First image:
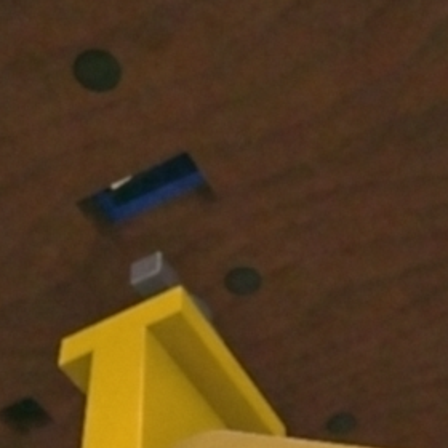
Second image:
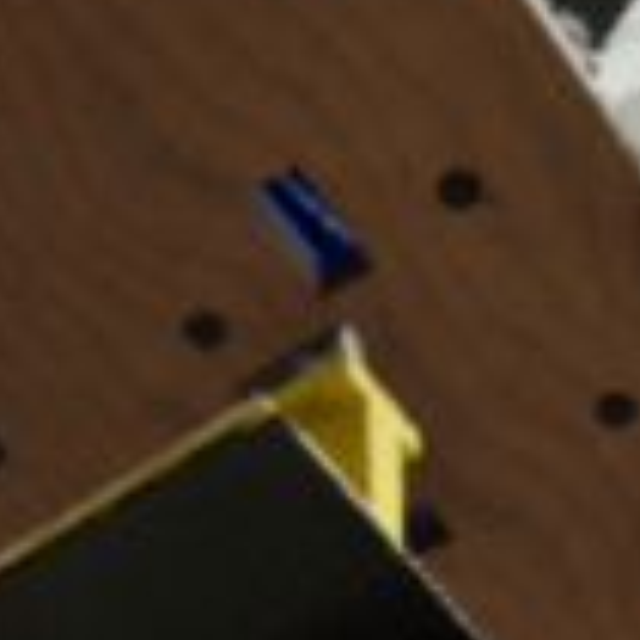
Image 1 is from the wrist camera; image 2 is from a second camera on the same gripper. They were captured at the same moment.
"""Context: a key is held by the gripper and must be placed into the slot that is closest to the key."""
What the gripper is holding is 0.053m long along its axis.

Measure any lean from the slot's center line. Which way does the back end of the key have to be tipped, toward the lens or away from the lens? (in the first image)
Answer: Away from the lens

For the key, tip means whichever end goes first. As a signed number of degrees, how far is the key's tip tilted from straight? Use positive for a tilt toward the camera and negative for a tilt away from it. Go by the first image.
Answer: -4°

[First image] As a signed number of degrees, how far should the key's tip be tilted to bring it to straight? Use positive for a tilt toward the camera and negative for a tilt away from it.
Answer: +4°

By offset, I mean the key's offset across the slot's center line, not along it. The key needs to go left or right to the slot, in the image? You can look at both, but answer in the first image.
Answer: Left

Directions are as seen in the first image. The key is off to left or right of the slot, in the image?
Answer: Right
